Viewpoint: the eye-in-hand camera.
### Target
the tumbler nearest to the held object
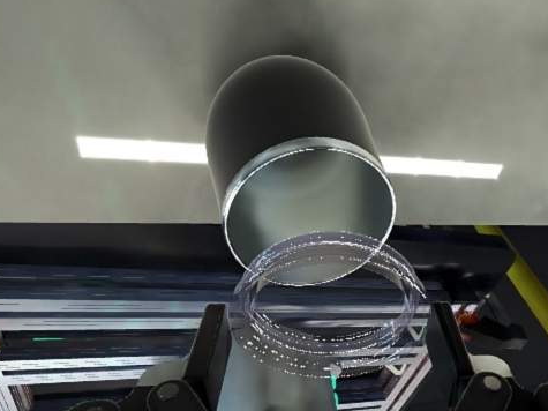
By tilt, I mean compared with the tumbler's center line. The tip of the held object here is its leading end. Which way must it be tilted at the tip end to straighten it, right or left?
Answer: left

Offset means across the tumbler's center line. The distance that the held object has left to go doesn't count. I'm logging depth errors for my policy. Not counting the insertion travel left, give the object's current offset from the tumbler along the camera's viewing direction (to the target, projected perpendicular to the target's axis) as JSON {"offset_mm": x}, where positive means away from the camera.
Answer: {"offset_mm": 9}

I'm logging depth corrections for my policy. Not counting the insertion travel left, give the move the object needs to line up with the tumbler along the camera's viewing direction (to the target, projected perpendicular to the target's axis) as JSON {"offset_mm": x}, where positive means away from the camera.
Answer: {"offset_mm": -9}

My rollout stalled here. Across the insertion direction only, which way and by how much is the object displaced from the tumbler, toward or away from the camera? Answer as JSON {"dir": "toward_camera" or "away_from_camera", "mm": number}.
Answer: {"dir": "away_from_camera", "mm": 9}
